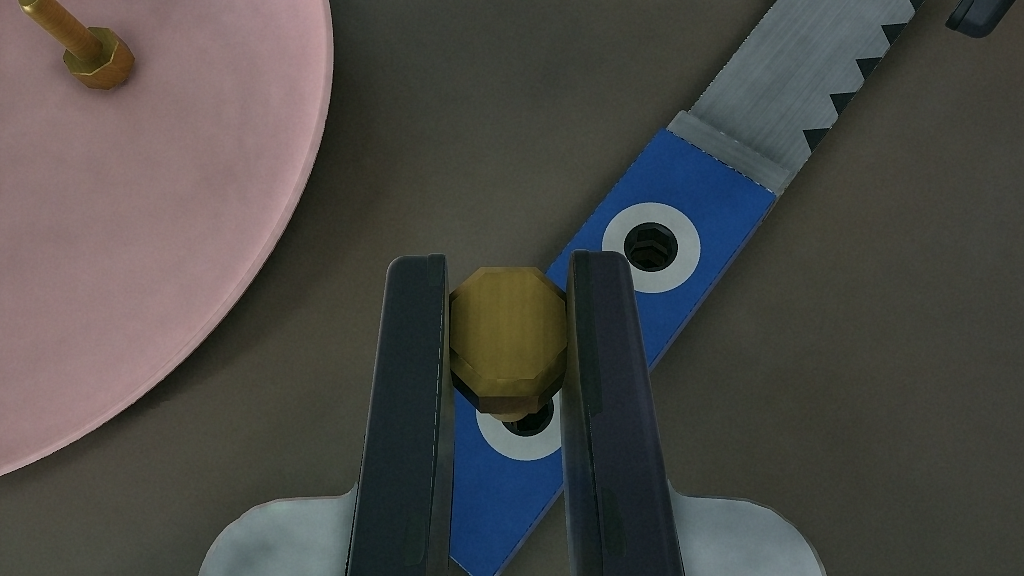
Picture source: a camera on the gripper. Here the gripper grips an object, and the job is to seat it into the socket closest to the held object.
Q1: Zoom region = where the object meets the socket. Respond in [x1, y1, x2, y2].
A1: [400, 290, 610, 500]
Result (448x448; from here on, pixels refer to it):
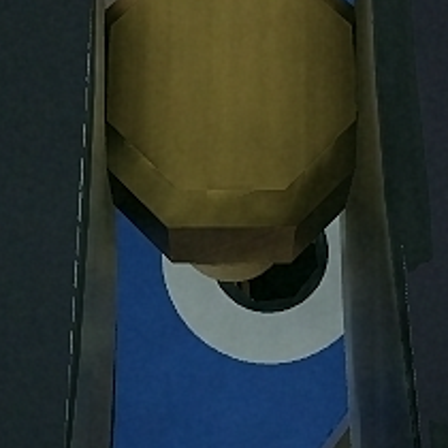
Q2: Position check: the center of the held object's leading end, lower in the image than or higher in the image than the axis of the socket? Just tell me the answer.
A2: lower
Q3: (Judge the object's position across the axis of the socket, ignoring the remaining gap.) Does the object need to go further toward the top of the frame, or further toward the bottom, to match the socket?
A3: Further toward the top
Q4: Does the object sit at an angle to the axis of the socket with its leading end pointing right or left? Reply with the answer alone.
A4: left
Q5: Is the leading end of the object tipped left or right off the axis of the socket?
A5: left
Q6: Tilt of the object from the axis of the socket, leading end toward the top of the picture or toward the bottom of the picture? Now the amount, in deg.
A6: 8° down
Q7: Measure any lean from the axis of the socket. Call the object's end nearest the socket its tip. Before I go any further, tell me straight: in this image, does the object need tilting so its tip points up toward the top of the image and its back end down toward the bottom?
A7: Yes
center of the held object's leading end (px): (231, 234)
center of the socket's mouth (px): (268, 251)
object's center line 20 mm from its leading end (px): (231, 141)
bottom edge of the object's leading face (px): (231, 285)
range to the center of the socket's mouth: 13.9 cm
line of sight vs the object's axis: 16°
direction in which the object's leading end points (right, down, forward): [0.00, 0.43, 0.90]
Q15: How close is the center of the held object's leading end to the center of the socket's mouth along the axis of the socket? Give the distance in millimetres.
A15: Hard to tell from nearly end-on: roughly 29 to 43 mm. A look from the side would help.
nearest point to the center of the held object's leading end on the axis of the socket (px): (219, 193)
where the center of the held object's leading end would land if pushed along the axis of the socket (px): (277, 282)
